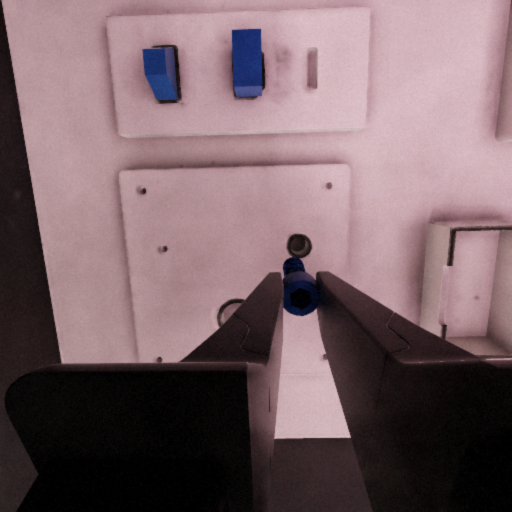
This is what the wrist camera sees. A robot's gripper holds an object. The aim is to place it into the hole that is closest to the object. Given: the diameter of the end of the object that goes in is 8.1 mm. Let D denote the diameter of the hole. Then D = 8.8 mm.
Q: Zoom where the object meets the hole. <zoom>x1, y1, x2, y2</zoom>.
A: <zoom>250, 190, 350, 290</zoom>
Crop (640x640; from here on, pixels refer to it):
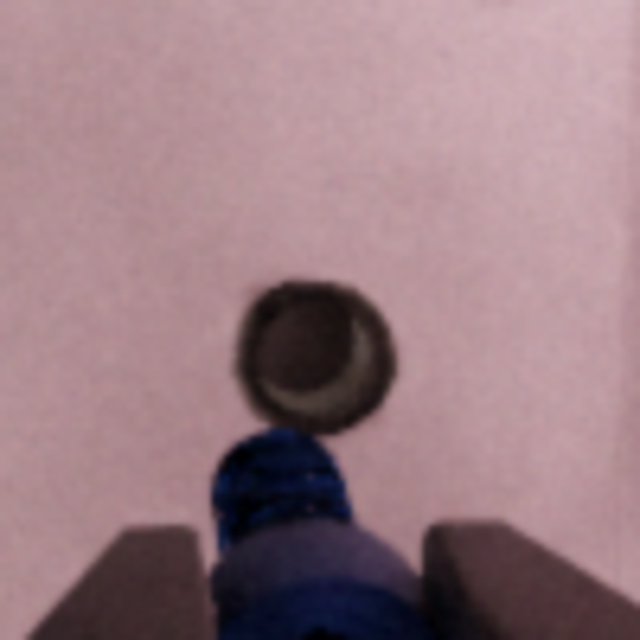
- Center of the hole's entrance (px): x=313, y=359
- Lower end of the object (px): x=276, y=487
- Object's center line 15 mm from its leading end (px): x=299, y=587
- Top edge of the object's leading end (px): x=278, y=424
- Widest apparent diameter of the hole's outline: 116 px
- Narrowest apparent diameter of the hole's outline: 111 px
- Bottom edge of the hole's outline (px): x=311, y=415
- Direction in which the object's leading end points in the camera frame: [0.02, -0.34, 0.94]
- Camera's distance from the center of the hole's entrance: 16.3 cm

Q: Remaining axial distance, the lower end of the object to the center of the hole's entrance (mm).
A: Can't tell exactly from nearly end-on: about 30 to 47 mm. A side view would settle it.
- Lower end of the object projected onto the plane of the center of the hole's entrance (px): x=232, y=383
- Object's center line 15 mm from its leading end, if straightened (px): x=303, y=551

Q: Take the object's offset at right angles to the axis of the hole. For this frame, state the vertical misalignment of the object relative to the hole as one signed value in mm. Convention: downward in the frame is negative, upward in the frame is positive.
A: -2.0 mm

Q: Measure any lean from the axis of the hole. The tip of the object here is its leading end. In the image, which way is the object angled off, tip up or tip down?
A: Tip up

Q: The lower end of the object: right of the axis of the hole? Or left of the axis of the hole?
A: Left

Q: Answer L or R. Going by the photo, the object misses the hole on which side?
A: L
